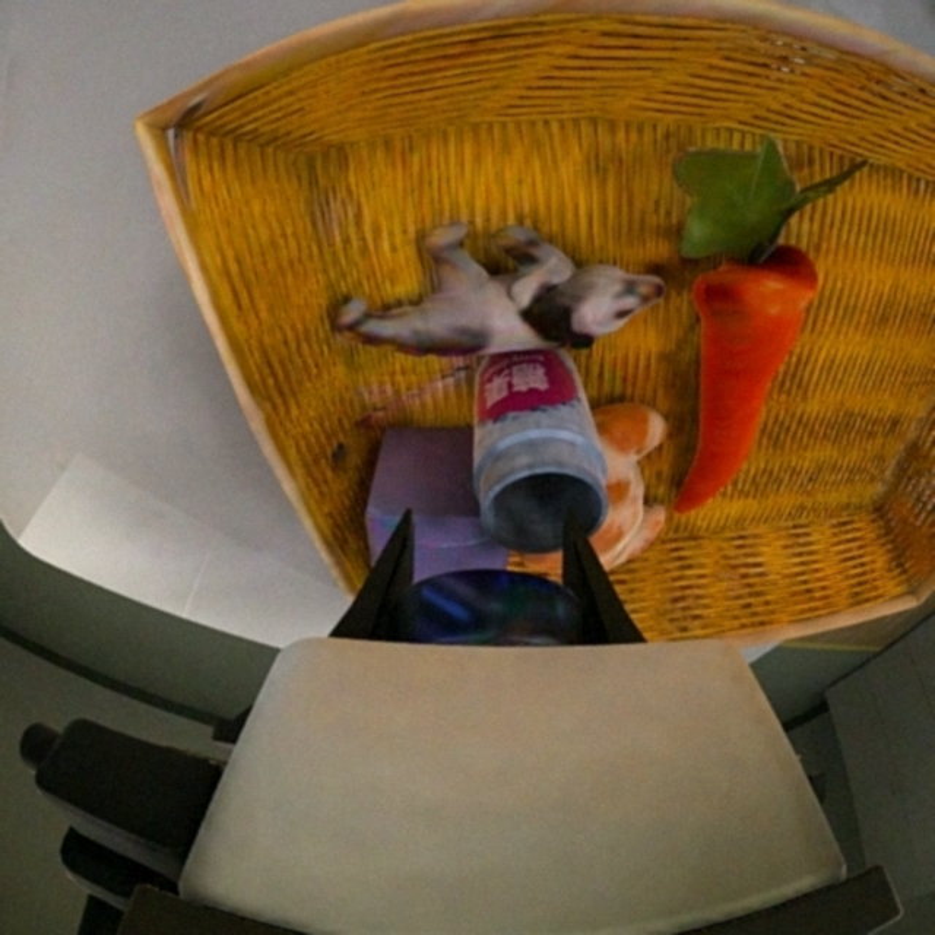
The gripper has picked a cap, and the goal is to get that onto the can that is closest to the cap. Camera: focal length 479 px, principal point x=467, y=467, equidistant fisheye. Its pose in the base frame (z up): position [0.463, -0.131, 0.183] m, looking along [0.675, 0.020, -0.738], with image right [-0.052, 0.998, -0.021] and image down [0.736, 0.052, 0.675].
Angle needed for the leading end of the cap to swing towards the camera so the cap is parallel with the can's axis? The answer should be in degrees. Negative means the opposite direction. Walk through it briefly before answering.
If it were straight, the cap would be seen about 60° from end-on
It's seen about 64° from end-on
Its rear end leans 64 - 60 = 4° away from the camera, so its leading end points towards the camera
Answer: -4
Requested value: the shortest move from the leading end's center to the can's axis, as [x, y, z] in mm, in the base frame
[-4.5, 17.4, 0.0]
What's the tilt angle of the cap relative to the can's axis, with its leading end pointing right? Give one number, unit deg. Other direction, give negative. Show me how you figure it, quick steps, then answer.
Leading end at x=487, y=614
10 mm back along its center line: x=487, y=649
If it were straight, that would be at x=488, y=648
The difference has a component of 1.0 px left
At about 3.91 px/mm, that's 1.0 / 3.91 = 0.3 mm
Its rear end leans asin(0.3 / 10) = 2° that way, so its leading end points right
Answer: +2
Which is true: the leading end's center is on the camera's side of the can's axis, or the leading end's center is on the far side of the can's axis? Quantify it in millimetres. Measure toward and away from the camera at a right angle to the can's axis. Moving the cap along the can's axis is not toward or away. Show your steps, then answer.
Leading end at x=487, y=614, can at x=545, y=515
Gap along the axis ≈ 33.0 mm
Pushed straight on, it lands at x=487, y=522
Its miss has a component of 3.2 px away from the camera
Scale that way ≈ 2.14 px/mm
Offset = 3.2 / 2.14 = 1.5 mm
Answer: Far side, 1.5 mm
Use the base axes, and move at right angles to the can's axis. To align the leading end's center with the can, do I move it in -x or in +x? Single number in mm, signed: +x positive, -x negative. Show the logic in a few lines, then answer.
Move right ≈ 17.9 mm, along [-0.17, 0.99, 0.00]
Move away from the camera ≈ -1.5 mm, along [0.99, 0.17, 0.00]
x: 17.9 × -0.17 + -1.5 × 0.99 = -4.5 mm
Answer: -4.5
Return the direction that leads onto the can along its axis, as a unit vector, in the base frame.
[0.00, 0.00, -1.00]
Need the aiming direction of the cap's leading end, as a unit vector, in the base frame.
[-0.08, 0.01, -1.00]
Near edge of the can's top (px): x=544, y=466
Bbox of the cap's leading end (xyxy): [395, 567, 580, 648]
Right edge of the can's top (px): x=609, y=510
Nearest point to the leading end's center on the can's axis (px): x=555, y=607
